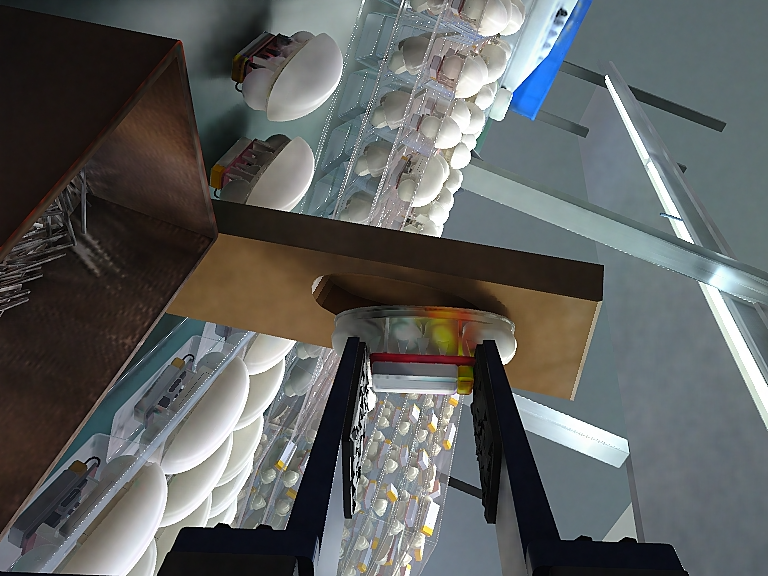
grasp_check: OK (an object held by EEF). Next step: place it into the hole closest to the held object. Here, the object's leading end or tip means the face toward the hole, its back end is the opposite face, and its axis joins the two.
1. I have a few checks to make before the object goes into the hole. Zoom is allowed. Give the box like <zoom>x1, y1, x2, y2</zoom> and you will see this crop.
<zoom>170, 70, 620, 520</zoom>
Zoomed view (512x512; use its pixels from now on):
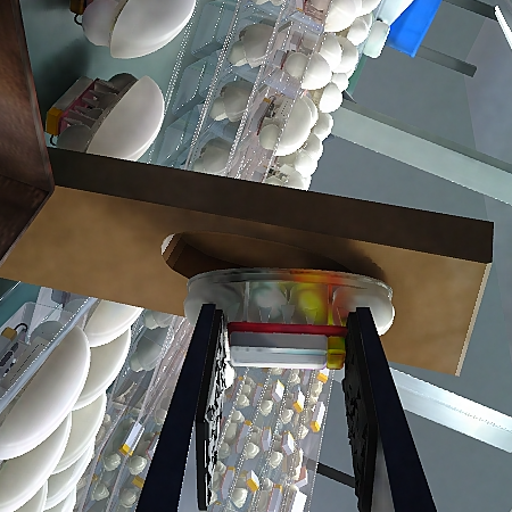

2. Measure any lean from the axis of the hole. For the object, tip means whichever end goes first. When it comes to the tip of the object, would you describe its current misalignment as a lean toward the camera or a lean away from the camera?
Toward

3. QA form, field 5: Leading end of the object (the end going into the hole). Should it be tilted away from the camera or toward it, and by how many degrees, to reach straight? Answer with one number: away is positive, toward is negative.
10°

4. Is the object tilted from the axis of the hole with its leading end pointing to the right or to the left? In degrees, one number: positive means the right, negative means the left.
-15

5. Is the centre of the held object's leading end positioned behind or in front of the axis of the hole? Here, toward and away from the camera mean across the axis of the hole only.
In front

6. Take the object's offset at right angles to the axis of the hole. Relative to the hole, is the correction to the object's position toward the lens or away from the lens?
Away from the lens

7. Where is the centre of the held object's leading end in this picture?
[288, 290]

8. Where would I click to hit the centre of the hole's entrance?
[256, 269]

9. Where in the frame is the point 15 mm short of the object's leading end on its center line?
[287, 334]

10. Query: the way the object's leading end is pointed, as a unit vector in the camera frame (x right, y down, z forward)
[0.07, -0.78, 0.62]

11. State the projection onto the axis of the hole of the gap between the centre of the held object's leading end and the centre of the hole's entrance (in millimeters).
9 mm

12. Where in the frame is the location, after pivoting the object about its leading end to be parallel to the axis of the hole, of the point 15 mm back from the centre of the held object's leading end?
[275, 325]

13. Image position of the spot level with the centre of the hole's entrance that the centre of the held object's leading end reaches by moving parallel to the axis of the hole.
[295, 271]
